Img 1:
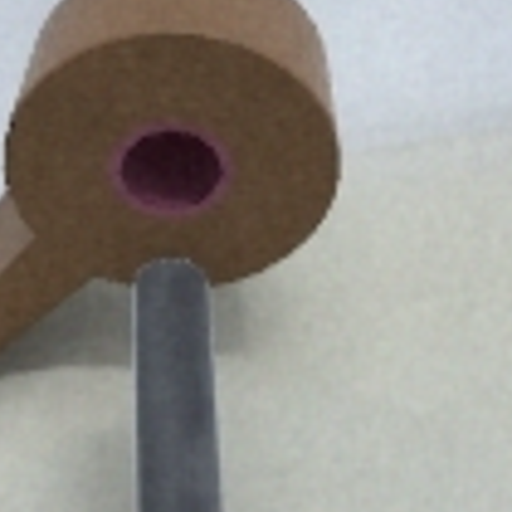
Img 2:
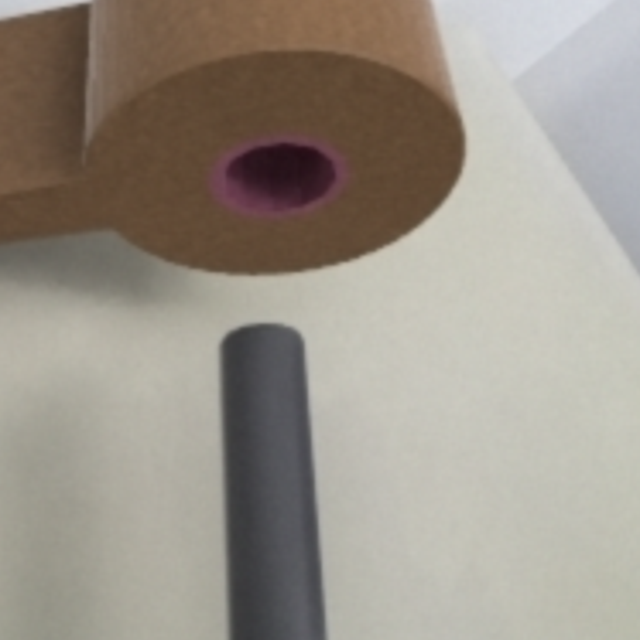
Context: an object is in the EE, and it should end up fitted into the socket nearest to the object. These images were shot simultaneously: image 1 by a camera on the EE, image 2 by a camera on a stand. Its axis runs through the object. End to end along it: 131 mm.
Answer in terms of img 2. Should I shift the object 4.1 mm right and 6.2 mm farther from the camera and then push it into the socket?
No. That move goes the wrong way. Tilt the object's back end 7 deg closer to the camera, pivoting on its leading end. Move the object 4.1 mm right and 6.2 mm closer to the camera. Then slide it straight in.
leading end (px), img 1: (170,279)
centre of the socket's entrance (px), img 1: (170,171)
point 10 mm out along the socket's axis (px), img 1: (168,204)
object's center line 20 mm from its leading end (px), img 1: (174,376)
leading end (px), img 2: (261,334)
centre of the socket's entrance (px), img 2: (279,178)
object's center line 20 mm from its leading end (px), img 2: (270,494)
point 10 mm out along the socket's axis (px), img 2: (285,240)
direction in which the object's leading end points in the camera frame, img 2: [-0.09, -0.86, 0.50]
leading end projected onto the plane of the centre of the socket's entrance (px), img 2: (251,207)
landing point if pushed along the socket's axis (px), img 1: (175,207)
